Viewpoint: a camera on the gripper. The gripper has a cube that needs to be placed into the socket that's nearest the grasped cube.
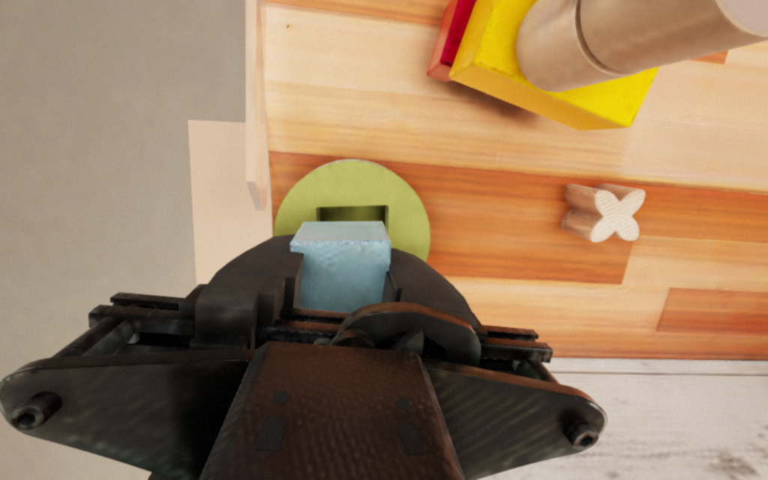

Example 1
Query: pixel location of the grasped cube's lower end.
(343, 259)
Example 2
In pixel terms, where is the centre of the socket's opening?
(353, 241)
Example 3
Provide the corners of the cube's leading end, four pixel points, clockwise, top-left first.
(302, 220), (382, 220), (381, 295), (306, 297)
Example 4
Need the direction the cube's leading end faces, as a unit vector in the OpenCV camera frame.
[-0.10, -0.27, 0.96]
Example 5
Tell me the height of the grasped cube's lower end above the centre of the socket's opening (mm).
27.4
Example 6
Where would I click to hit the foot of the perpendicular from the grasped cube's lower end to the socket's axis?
(353, 262)
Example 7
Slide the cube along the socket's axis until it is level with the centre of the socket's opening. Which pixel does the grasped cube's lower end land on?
(345, 239)
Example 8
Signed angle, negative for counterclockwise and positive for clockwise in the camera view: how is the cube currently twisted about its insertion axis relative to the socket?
2°
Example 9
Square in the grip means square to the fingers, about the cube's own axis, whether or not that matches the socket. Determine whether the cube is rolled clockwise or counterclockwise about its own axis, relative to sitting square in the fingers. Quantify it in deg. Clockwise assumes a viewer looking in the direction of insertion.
7 degrees counterclockwise
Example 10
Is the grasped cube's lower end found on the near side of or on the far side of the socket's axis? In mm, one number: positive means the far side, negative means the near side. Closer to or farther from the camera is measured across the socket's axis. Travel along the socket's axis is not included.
-0.8
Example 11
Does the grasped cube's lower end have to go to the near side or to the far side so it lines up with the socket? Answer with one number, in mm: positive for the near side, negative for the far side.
-0.8
